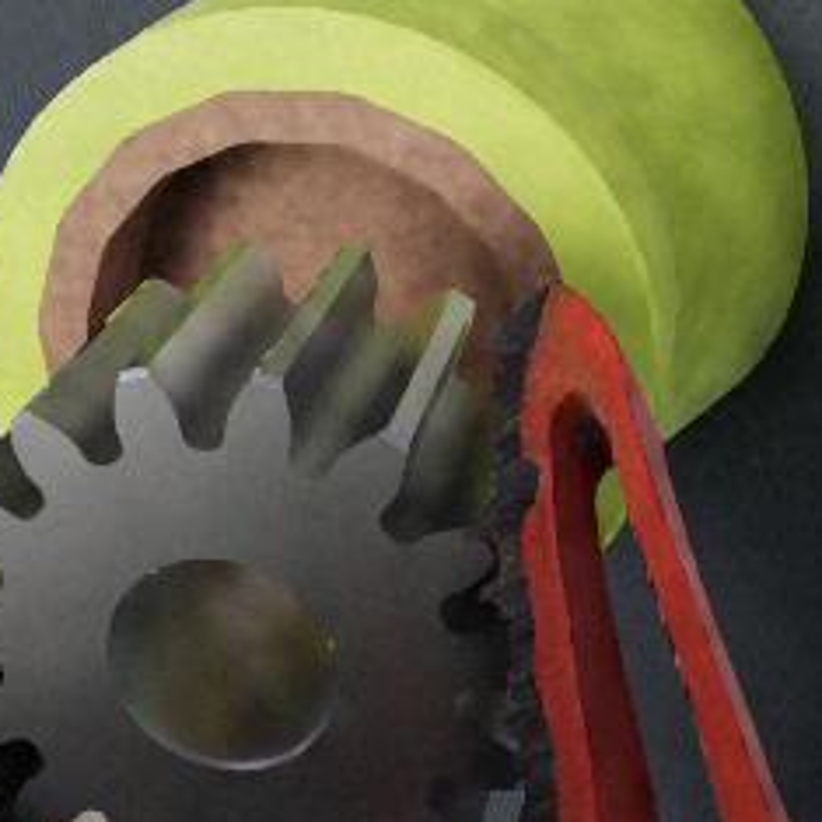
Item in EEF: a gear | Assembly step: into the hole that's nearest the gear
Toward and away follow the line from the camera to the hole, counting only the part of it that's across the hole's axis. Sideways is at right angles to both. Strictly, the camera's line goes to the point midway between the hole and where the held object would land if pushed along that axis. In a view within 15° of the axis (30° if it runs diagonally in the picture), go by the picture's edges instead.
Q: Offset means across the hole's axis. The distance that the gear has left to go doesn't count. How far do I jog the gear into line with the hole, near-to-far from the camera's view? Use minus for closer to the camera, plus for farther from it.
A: +6 mm
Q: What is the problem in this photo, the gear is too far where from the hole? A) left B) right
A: B
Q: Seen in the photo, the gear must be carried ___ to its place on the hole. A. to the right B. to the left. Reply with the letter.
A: B
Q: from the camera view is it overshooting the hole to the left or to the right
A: to the right
